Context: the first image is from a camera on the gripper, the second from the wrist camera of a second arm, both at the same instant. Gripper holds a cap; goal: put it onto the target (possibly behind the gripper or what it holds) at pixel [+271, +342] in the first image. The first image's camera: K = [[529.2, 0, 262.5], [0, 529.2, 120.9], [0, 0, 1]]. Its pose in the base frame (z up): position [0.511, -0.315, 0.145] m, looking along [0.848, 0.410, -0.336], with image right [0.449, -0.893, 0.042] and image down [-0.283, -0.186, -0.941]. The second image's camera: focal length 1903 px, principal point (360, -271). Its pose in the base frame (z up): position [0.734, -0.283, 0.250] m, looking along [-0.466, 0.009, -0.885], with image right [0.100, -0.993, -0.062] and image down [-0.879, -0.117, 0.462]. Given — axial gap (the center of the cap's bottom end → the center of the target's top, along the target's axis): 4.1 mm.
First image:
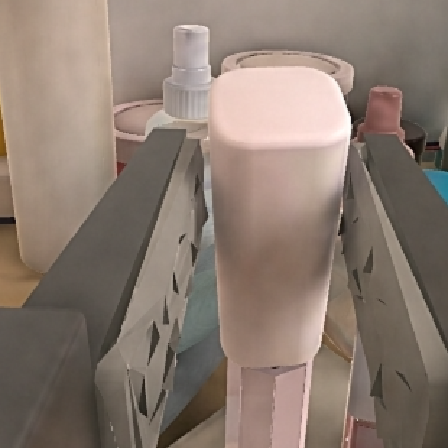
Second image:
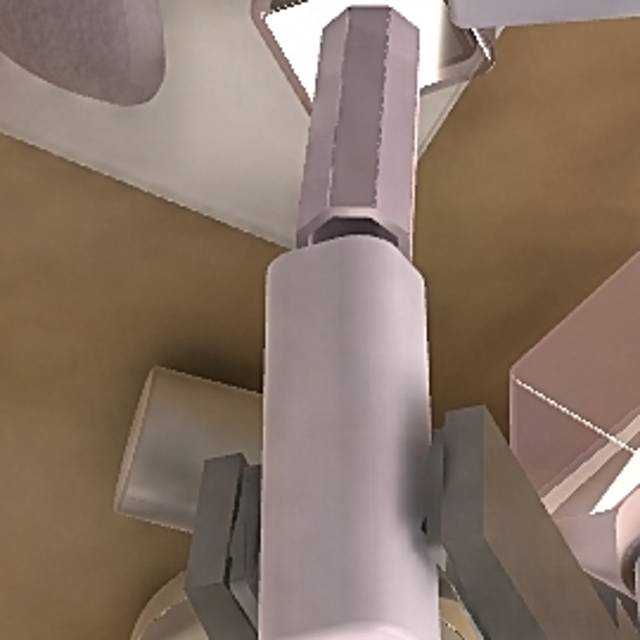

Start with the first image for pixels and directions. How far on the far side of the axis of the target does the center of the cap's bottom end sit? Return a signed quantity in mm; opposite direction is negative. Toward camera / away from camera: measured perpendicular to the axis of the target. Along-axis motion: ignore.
0.2

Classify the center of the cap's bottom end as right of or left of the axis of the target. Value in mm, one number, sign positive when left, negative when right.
0.6

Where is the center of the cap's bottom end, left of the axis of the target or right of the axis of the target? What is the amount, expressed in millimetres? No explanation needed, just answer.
Left, 0.6 mm

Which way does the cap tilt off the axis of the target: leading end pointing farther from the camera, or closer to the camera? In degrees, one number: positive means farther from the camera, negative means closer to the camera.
16

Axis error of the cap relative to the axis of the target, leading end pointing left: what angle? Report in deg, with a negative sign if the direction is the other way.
-1

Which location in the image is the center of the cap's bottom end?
(269, 320)

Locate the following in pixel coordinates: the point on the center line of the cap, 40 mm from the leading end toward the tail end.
(276, 122)

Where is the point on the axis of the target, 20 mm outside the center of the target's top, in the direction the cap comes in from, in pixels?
(277, 237)

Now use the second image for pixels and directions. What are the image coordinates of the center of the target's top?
(353, 251)

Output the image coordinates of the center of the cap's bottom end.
(346, 276)

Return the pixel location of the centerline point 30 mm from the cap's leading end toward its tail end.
(348, 534)

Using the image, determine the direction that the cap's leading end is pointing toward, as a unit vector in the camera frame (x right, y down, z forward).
[-0.02, -0.68, 0.73]

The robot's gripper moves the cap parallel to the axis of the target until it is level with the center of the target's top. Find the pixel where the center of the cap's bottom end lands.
(348, 251)

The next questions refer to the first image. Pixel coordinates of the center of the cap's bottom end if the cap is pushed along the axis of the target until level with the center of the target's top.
(268, 340)

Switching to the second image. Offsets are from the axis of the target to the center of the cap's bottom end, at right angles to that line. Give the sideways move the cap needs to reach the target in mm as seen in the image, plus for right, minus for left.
+0.6 mm

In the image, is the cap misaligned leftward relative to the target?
Yes
